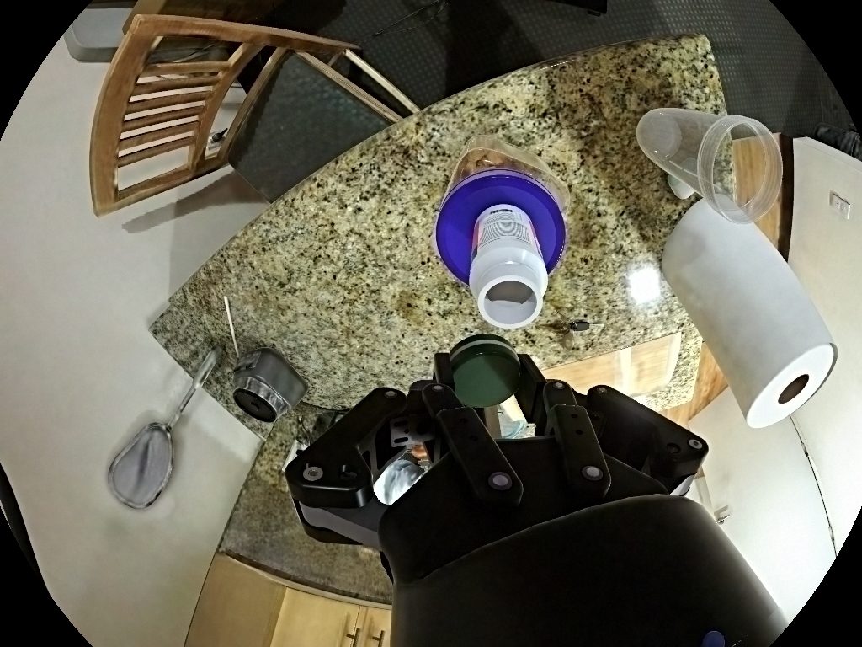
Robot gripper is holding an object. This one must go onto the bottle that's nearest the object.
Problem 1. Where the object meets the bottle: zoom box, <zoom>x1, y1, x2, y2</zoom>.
<zoom>420, 220, 630, 430</zoom>
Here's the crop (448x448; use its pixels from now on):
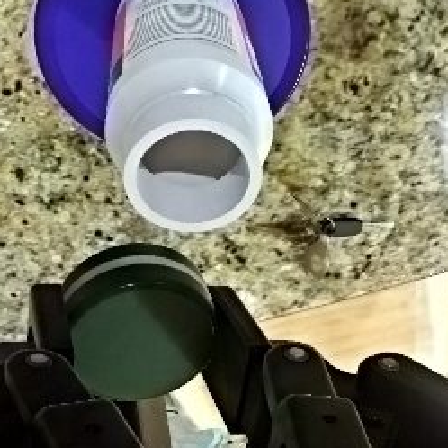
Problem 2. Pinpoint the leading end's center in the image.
(132, 307)
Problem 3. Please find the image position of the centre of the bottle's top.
(193, 178)
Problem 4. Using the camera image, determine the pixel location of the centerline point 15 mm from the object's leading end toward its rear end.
(140, 347)
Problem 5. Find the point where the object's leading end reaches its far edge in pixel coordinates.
(134, 362)
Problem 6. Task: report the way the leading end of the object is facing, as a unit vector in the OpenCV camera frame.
[0.00, -0.53, 0.85]
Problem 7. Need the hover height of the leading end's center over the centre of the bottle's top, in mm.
32.7 mm
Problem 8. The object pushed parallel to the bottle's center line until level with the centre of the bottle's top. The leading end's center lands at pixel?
(136, 222)
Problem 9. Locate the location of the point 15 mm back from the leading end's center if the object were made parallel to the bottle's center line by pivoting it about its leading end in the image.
(129, 353)
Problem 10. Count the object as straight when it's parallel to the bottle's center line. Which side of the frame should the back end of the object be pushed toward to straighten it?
Left
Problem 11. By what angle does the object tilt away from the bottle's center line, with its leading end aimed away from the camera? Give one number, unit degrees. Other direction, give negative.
7
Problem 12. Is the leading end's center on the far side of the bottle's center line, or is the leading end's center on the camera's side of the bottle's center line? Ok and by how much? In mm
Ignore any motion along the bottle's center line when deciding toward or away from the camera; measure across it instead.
Far side, 15.1 mm
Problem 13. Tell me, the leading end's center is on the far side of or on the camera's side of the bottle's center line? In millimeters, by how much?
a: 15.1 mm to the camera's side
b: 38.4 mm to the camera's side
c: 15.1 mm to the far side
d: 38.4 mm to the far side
c
